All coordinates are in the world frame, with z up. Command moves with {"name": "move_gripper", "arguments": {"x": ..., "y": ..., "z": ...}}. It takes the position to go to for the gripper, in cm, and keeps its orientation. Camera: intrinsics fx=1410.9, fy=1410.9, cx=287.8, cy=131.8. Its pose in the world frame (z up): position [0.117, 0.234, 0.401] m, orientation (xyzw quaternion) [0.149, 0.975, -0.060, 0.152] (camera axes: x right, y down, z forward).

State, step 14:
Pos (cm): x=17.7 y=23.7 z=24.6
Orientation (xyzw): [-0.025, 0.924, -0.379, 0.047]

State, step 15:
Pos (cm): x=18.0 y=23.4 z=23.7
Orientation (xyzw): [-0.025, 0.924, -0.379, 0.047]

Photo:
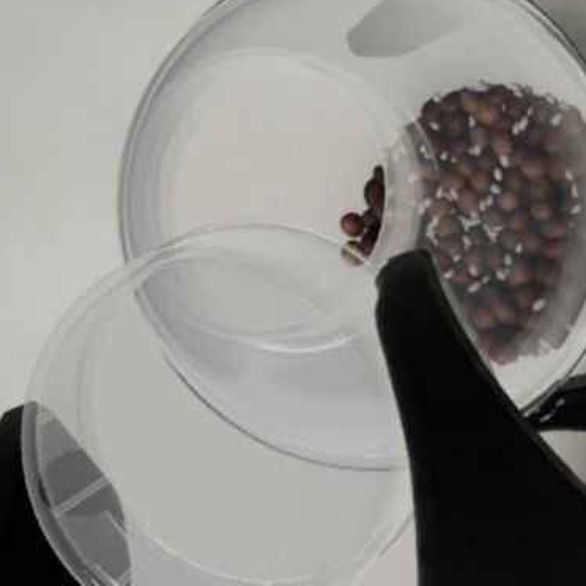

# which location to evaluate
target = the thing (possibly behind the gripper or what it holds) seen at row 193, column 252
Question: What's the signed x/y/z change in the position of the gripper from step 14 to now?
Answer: x=0.3 y=-0.3 z=-0.9

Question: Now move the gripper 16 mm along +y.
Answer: {"name": "move_gripper", "arguments": {"x": 18.0, "y": 25.0, "z": 23.7}}
